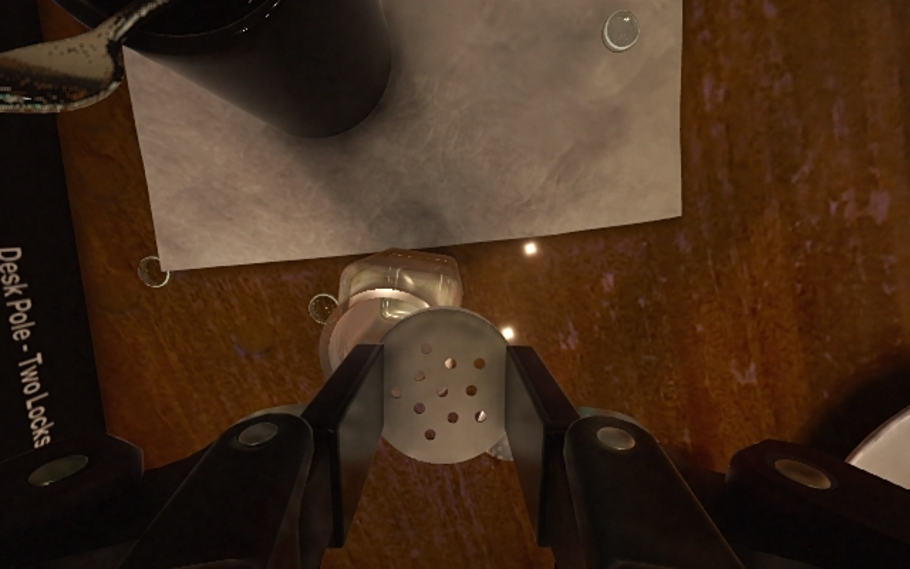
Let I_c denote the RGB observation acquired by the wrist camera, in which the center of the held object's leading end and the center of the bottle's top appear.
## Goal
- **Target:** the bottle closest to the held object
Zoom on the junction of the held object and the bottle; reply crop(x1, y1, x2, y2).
crop(240, 120, 670, 550)
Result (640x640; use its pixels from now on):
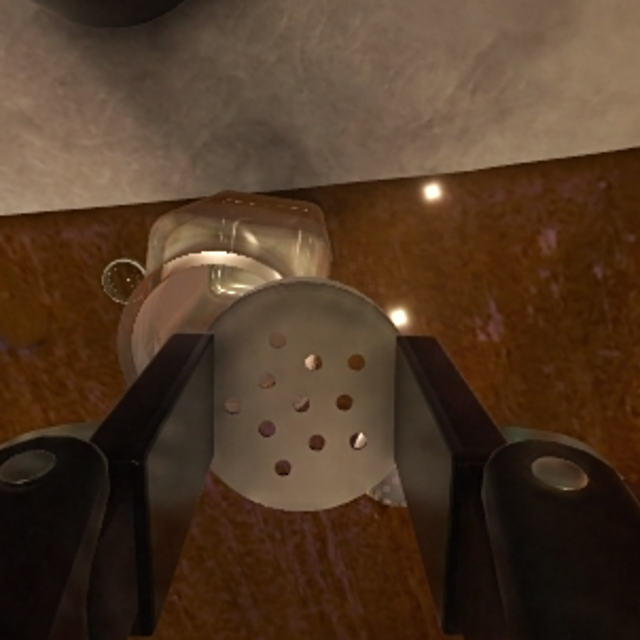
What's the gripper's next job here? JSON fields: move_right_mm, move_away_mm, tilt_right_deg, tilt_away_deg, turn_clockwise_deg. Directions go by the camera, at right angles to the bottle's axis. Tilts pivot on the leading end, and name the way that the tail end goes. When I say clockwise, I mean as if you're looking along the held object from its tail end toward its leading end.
{"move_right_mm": -17.5, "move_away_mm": -1.9, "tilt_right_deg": 2, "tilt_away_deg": 6, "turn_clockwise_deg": 0}
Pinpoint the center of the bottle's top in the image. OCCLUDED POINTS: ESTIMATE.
(216, 347)
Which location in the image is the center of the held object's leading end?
(303, 383)
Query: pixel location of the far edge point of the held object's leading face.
(277, 485)
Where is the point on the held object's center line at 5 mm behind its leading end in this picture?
(302, 392)
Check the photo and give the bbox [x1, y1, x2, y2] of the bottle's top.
[116, 250, 315, 438]
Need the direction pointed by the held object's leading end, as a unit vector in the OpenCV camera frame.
[-0.02, -0.05, 1.00]
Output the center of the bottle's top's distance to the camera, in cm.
10.2 cm
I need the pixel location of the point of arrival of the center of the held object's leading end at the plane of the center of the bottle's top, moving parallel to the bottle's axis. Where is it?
(303, 376)
